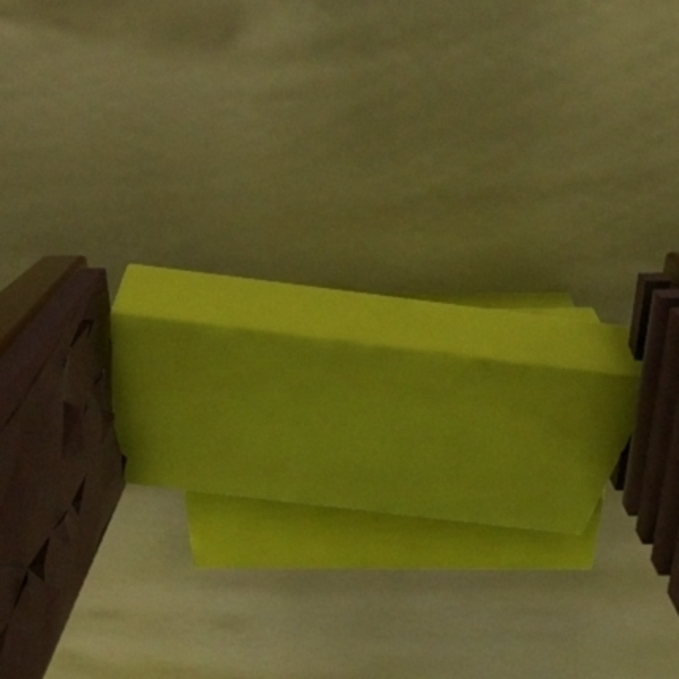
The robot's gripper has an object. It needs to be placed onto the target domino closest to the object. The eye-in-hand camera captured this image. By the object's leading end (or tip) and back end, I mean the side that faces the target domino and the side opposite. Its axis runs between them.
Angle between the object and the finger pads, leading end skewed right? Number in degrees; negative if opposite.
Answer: 0
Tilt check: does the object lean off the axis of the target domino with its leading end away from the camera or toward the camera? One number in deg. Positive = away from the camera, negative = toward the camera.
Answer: -9
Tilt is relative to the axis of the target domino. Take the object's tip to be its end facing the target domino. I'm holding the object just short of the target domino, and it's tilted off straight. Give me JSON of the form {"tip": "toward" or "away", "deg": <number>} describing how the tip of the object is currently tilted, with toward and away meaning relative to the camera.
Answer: {"tip": "toward", "deg": 9}
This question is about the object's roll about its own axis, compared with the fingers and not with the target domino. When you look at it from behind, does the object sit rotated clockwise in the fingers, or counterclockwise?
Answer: clockwise
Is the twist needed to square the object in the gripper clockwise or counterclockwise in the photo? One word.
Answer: counterclockwise
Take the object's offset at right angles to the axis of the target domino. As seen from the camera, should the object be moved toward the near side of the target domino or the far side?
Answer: far
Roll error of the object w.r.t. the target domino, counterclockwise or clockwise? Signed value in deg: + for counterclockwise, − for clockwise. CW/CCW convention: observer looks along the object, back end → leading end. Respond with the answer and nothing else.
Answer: -10
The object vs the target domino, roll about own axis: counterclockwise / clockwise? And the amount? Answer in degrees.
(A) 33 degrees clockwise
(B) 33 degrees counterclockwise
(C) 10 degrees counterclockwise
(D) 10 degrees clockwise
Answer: D
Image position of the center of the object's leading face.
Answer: (367, 380)
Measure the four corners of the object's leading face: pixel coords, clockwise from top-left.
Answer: (127, 261), (637, 325), (567, 480), (128, 429)
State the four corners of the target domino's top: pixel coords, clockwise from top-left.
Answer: (171, 423), (619, 421), (593, 572), (191, 571)
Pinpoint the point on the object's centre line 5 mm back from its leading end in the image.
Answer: (368, 416)
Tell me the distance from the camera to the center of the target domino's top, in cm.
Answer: 9.6 cm
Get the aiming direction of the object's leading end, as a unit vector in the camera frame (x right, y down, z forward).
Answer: [0.03, -0.62, 0.78]
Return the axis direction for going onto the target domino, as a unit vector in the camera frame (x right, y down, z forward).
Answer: [0.04, -0.50, 0.87]
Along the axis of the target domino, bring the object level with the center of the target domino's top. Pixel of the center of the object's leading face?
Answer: (366, 361)
